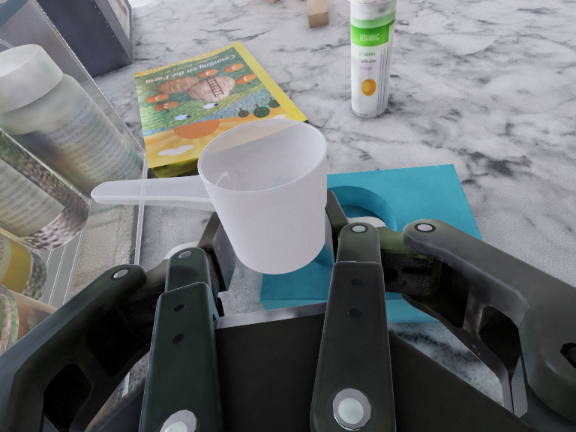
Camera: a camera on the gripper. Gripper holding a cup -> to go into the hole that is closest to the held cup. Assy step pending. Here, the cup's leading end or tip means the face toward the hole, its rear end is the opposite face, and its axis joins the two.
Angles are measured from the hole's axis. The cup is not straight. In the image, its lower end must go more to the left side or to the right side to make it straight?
right
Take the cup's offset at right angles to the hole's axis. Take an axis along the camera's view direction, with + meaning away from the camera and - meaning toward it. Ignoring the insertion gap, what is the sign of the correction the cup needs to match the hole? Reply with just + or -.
+
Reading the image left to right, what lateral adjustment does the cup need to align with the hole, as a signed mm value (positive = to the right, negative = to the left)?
+31.5 mm
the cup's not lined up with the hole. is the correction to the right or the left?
to the right
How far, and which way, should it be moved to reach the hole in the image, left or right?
31.5 mm right
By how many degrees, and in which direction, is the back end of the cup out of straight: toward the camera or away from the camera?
7.7°, away from the camera
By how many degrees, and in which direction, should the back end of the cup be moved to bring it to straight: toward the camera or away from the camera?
7.7°, toward the camera
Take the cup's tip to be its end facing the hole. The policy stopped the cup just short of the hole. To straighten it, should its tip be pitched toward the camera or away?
Its tip should be pitched away from the camera.
